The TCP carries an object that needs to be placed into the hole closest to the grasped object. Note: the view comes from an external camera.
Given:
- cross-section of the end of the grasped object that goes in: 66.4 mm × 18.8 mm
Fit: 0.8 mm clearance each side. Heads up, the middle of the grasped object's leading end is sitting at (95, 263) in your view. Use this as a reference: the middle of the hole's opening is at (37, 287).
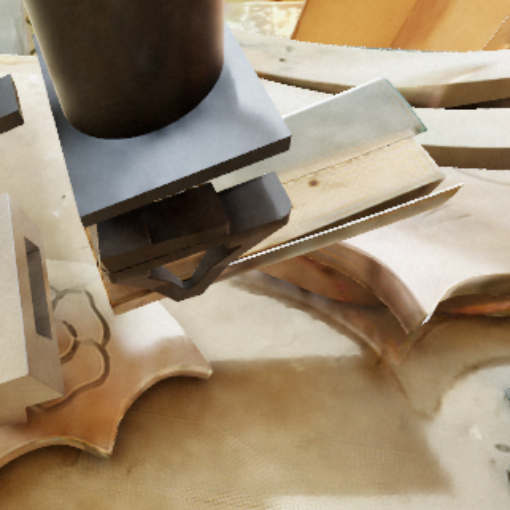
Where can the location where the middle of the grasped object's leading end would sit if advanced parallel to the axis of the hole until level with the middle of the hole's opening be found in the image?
(37, 287)
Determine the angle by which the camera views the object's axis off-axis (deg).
89.1 degrees
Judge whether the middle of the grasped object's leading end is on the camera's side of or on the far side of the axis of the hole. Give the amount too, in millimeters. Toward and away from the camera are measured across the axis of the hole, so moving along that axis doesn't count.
Can't tell exactly from this view: probably between 6.0 mm to the camera's side and 6.0 mm to the far side. A closer look or another angle would help.
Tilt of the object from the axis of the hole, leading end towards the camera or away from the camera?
towards
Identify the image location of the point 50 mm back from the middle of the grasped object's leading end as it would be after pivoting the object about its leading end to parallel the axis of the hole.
(187, 226)
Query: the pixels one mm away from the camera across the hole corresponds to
0.6
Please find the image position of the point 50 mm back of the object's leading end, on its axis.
(186, 228)
